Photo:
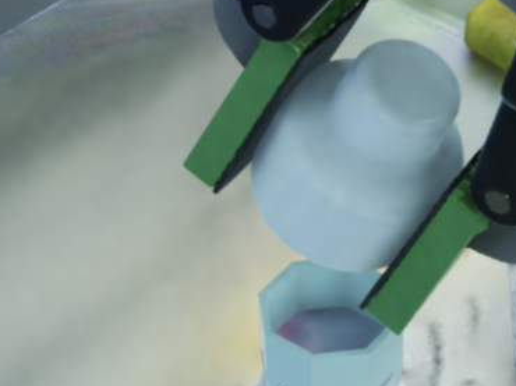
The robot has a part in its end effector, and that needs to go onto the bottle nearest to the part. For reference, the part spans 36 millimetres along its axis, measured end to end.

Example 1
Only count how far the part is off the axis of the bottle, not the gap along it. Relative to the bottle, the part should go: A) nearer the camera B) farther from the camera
A
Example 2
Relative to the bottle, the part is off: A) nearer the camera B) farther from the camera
B
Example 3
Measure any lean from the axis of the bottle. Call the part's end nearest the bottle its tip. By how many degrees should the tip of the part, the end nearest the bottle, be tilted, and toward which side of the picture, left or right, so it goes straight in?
19° to the right
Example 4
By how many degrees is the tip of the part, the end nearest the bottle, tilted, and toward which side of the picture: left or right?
19° to the left
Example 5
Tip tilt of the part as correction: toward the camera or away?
As correction, the tip should be tilted 16° toward the camera.
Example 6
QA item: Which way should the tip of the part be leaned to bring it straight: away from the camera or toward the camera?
The tip should be leaned 16° toward the camera.
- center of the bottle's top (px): (330, 305)
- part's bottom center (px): (338, 193)
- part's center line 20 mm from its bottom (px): (375, 134)
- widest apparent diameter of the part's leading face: 186 px
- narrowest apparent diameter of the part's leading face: 147 px
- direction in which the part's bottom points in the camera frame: [-0.25, 0.48, 0.84]
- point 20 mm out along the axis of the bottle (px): (330, 231)
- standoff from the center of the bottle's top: 0.027 m
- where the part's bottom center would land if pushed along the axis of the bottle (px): (337, 293)
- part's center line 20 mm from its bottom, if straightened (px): (338, 107)
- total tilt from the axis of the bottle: 25°
